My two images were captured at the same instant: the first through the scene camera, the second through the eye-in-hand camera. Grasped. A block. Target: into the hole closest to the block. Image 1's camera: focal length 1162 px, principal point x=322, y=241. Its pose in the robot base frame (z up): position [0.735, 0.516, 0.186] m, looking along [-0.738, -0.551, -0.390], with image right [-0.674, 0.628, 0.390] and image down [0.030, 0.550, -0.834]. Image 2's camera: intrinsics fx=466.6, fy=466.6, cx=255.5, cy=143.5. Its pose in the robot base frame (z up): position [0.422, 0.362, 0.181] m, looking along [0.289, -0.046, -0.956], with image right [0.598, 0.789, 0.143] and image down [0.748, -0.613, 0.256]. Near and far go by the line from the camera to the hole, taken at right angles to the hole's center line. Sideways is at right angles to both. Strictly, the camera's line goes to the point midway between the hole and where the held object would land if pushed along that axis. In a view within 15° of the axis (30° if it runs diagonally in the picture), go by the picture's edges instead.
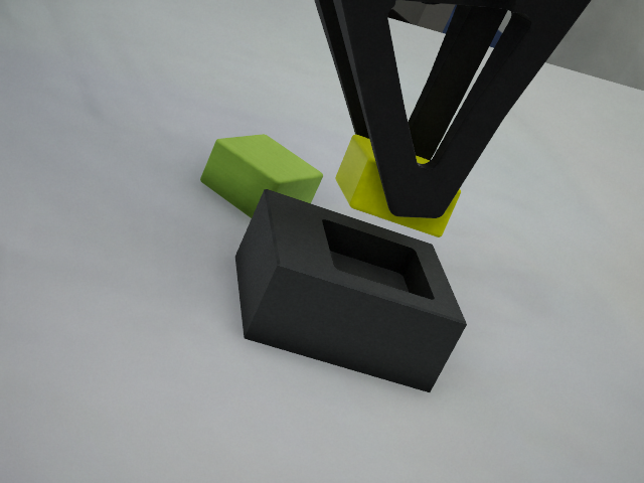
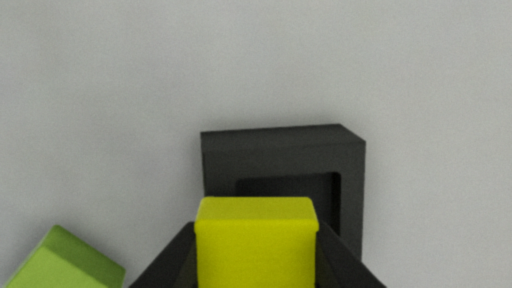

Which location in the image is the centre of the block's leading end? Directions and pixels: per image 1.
x=386, y=208
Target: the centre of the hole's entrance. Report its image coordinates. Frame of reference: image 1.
x=376, y=258
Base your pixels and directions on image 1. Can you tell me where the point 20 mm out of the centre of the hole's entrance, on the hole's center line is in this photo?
x=406, y=197
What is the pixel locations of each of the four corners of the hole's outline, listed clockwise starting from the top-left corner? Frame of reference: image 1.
x=321, y=218, x=414, y=249, x=435, y=300, x=334, y=268
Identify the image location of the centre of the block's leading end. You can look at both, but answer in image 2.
x=256, y=246
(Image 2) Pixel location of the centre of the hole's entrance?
x=289, y=225
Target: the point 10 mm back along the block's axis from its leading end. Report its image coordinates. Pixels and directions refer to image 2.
x=256, y=266
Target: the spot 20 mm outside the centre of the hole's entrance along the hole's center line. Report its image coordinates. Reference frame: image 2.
x=306, y=259
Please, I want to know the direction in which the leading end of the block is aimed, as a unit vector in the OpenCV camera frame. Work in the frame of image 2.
[0.00, -0.27, 0.96]
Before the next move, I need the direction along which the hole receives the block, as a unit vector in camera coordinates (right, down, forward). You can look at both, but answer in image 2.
[-0.14, -0.26, 0.96]
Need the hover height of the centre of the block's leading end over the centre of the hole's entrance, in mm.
10.8 mm
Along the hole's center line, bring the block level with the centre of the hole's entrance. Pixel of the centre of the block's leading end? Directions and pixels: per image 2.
x=250, y=228
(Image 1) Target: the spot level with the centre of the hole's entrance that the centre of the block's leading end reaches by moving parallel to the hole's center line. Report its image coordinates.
x=370, y=240
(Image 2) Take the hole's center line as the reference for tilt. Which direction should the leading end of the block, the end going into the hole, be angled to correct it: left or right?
left
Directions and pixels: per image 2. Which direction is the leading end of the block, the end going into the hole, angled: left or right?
right
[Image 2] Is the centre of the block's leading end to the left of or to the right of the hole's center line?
left
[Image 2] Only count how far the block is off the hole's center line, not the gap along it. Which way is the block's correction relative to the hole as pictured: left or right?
Right
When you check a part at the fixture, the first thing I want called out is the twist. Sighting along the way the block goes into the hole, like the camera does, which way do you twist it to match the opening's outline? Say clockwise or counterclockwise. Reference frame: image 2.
counterclockwise
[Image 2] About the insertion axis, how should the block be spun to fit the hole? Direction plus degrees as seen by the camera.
CCW 2°
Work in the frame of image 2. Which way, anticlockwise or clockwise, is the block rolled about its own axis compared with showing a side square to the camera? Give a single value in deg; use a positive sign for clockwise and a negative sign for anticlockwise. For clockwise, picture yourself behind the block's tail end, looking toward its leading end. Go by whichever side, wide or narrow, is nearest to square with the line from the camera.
1
